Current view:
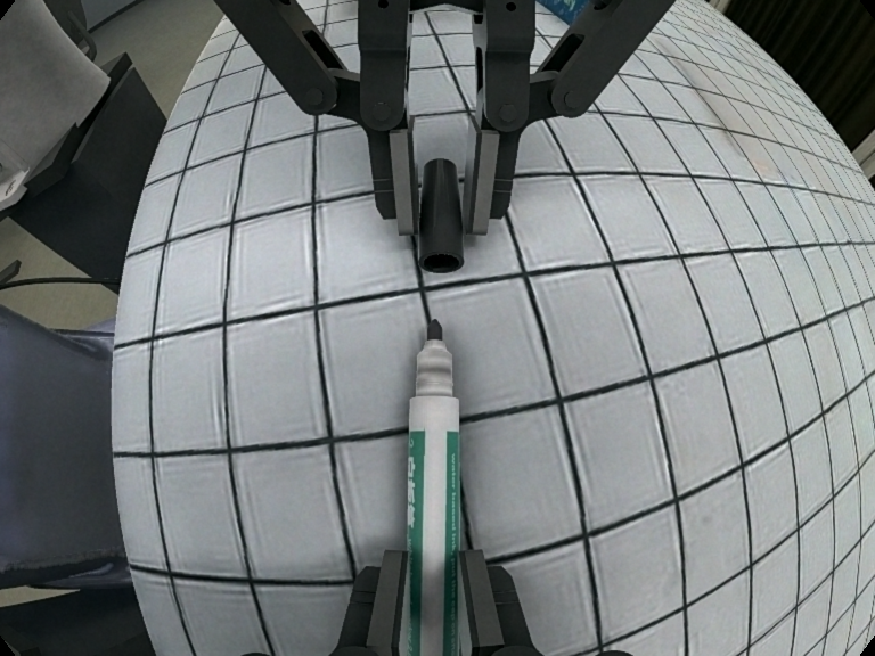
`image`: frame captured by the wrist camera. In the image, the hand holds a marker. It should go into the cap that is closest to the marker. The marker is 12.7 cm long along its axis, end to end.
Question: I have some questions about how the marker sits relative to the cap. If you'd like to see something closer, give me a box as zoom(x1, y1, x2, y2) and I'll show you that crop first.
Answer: zoom(340, 220, 550, 430)
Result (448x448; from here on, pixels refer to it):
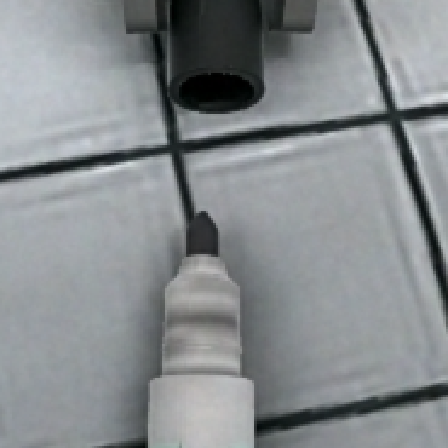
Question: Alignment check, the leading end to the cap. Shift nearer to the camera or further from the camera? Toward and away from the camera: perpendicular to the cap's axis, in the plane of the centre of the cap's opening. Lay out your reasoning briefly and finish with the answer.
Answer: Leading end at (202, 211), cap at (216, 92)
Gap along the axis ≈ 19.4 mm
Pushed straight in, it lands at (202, 99)
Its miss has a component of 6.6 px further from the camera
Scale that way ≈ 2.99 px/mm
Offset = 6.6 / 2.99 = 2.2 mm
So: nearer
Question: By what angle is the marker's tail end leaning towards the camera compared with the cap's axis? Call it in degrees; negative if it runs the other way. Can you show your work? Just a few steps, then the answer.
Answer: If it were straight, the marker would be seen about 70° from end-on
It's seen about 69° from end-on
Its tail end leans 70 - 69 = 1° nearer to the camera, so its leading end points further from the camera
So: 1
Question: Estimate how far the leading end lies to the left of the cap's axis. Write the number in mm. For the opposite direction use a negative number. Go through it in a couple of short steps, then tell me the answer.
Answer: Leading end at (202, 211), cap at (216, 92)
Gap along the axis ≈ 19.4 mm
Pushed straight in, it lands at (202, 99)
Its miss has a component of 14.0 px to the left
Scale that way ≈ 6.24 px/mm
Offset = 14.0 / 6.24 = 2.2 mm
So: 2.2
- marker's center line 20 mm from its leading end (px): (201, 341)
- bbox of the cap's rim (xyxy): [178, 73, 254, 109]
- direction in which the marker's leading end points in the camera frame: [0.00, -0.94, 0.33]
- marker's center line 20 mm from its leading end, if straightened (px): (203, 341)
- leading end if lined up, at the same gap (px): (217, 206)
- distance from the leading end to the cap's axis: 3.2 mm
